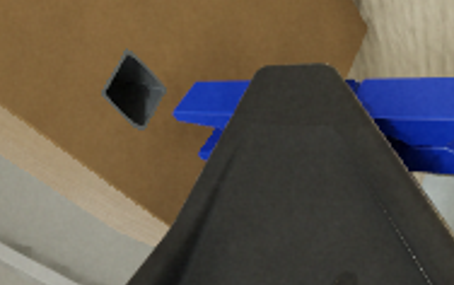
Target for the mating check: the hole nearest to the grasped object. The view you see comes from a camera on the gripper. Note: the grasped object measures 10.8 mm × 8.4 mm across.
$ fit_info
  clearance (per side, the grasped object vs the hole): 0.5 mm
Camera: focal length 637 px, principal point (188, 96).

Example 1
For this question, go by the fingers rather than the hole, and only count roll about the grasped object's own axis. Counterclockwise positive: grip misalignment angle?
-16.5°

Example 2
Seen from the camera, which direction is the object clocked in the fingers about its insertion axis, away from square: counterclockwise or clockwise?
clockwise

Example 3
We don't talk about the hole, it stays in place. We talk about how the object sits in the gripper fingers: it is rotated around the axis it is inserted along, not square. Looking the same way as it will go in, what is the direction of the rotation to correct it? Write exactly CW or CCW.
CCW

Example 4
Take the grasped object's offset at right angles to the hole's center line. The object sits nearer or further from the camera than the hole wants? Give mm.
Nearer, 1.5 mm.

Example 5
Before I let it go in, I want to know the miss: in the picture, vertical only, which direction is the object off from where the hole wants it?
Down

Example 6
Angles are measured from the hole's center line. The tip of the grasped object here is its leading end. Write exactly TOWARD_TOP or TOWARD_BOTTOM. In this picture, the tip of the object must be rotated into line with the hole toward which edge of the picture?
TOWARD_TOP

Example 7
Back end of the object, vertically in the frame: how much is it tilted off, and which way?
8.0°, up

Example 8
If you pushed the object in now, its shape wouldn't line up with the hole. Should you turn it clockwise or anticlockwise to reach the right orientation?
Turn it anticlockwise.

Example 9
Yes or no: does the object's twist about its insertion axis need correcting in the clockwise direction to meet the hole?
No

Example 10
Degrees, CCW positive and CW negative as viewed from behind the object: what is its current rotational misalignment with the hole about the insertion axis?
-16.5°
